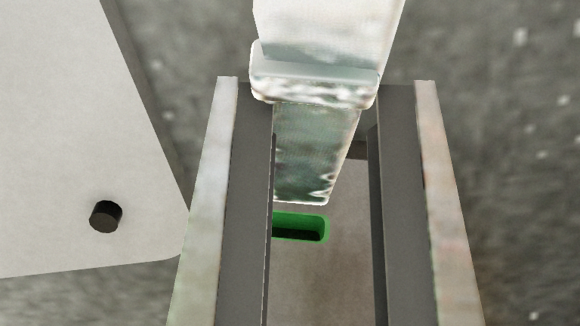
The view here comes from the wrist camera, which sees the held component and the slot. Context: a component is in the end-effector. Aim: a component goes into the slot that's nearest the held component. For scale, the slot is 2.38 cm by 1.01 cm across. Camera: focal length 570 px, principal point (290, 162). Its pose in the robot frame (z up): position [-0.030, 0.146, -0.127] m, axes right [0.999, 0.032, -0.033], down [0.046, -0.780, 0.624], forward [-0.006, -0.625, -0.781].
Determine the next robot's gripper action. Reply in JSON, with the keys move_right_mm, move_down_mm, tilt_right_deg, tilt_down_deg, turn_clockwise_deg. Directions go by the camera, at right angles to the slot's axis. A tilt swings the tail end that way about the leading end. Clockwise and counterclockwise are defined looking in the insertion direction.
{"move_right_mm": -0.9, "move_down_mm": 6.9, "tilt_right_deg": -1, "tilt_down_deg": 0, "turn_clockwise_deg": 1}

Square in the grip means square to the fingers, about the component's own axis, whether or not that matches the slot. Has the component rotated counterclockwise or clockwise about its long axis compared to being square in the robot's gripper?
clockwise

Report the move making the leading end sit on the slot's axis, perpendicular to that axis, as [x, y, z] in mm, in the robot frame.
[-0.6, -3.9, 5.8]

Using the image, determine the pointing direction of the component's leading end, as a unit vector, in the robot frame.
[-0.01, -0.83, -0.56]

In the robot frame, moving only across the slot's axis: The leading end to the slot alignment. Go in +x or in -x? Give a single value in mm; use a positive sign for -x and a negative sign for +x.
0.6

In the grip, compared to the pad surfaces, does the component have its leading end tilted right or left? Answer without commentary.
left

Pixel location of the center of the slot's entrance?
(294, 226)

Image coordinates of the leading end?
(298, 194)

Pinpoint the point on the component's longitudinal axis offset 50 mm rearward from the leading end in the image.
(304, 150)

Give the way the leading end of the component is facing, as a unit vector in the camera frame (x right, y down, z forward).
[-0.02, 0.29, 0.96]

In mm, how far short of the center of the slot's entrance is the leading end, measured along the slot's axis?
Unclear when looking along the axis: about 16 to 40 mm. A look from the side would settle it.

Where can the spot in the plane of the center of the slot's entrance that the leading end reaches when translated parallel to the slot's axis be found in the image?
(296, 209)
